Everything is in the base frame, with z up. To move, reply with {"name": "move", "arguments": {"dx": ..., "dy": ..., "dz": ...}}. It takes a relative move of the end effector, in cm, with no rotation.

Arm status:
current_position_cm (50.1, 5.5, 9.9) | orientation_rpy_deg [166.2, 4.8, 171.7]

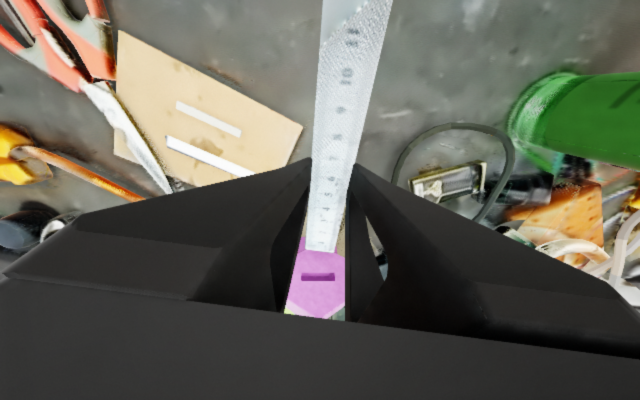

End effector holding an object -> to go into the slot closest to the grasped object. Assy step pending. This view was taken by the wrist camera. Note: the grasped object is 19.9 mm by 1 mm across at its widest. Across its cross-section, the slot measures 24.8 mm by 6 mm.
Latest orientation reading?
[166.2, 4.8, 171.7]
